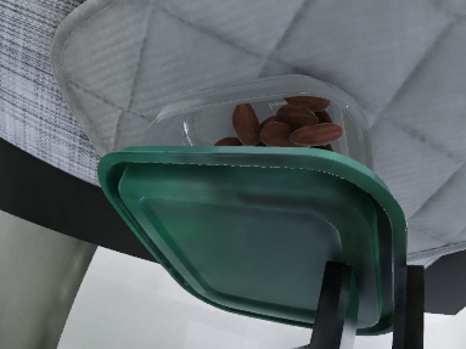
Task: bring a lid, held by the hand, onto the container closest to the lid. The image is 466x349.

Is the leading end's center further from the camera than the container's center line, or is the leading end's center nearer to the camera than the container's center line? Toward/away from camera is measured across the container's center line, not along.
nearer
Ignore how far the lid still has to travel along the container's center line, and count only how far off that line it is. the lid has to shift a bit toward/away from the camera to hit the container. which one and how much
away, 8.4 mm
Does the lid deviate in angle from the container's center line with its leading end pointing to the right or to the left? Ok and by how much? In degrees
11.9 degrees right
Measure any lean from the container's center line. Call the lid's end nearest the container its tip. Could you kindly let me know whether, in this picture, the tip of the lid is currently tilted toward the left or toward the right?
The tip is tilted toward the right.
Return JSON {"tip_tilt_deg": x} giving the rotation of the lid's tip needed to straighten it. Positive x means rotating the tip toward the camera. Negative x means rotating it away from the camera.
{"tip_tilt_deg": -8.1}
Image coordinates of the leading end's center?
[258, 251]
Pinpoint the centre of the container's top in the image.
[265, 200]
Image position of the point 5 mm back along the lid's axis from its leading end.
[253, 264]
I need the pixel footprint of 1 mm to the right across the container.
2.5
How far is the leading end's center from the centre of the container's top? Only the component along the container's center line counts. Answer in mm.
31.1 mm
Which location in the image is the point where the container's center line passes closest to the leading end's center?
[255, 265]
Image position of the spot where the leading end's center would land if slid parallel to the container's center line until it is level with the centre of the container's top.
[269, 185]
